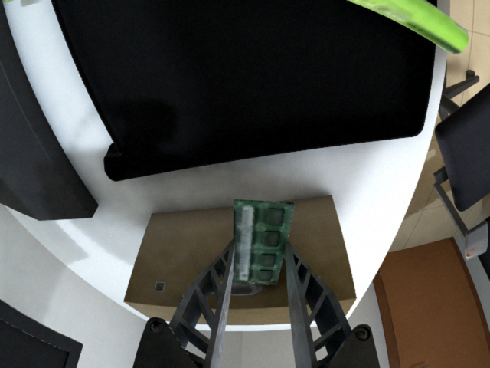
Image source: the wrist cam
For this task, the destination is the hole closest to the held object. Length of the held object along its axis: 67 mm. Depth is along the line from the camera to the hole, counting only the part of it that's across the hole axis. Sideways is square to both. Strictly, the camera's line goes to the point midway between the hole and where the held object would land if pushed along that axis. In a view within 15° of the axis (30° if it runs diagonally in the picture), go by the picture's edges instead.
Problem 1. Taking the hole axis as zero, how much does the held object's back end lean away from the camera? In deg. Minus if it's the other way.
4
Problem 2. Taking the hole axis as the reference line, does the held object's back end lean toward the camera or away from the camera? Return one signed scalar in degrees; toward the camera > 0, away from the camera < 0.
-4
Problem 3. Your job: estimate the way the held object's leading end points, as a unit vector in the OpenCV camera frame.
[-0.04, 0.84, 0.54]
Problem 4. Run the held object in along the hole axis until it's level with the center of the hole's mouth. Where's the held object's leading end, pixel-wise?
(256, 286)
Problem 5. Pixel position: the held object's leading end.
(254, 283)
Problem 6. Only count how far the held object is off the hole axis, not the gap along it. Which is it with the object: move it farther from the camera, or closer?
Move it farther from the camera, 7.3 mm.
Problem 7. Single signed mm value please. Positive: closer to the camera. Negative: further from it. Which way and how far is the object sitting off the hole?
7.3
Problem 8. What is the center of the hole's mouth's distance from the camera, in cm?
16.8 cm
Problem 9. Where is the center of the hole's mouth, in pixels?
(231, 288)
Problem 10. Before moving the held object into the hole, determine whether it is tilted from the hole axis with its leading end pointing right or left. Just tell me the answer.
Left
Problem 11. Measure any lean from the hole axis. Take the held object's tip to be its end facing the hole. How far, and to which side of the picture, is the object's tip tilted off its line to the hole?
16° to the left
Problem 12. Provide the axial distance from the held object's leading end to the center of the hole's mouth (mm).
5.6 mm
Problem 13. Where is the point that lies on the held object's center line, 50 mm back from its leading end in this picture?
(261, 228)
